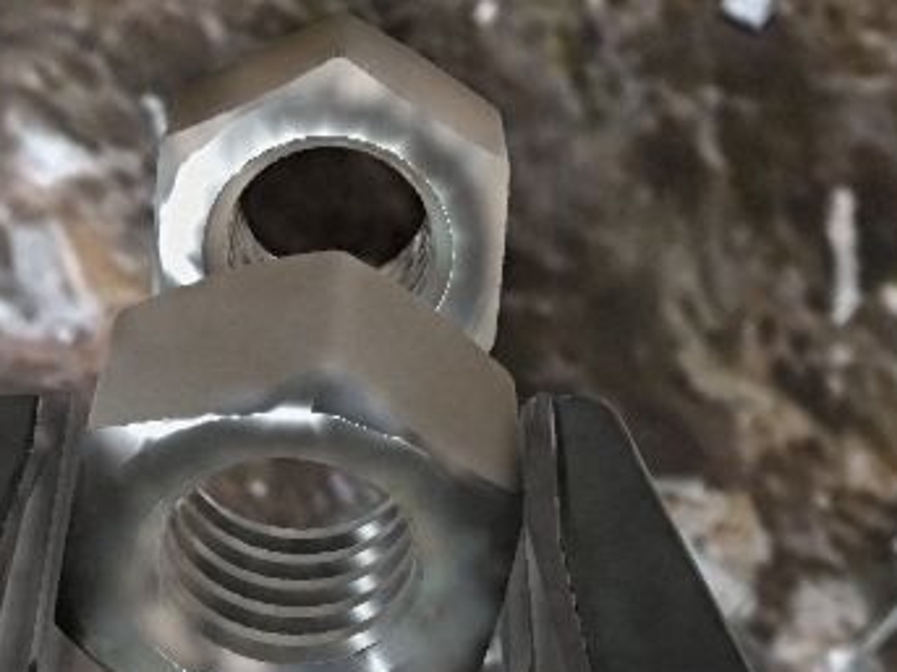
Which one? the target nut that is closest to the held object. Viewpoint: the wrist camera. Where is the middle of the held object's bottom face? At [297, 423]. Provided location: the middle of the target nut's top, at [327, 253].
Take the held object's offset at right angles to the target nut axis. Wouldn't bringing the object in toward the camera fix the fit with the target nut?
Yes

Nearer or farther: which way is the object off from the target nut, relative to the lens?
Farther

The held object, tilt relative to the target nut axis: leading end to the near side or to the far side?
near side

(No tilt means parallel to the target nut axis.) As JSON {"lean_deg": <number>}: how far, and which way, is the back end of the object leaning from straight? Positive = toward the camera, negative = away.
{"lean_deg": -10}

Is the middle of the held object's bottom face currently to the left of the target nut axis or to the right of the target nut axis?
left

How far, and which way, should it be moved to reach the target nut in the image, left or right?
0.8 mm right

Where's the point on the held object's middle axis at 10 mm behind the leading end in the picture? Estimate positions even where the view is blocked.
[287, 548]

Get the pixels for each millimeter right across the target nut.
14.8

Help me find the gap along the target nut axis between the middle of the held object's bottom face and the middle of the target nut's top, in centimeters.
1.36 cm

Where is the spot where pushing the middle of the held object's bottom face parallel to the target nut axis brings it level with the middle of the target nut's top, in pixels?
[309, 316]

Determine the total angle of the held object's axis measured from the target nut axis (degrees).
10 degrees
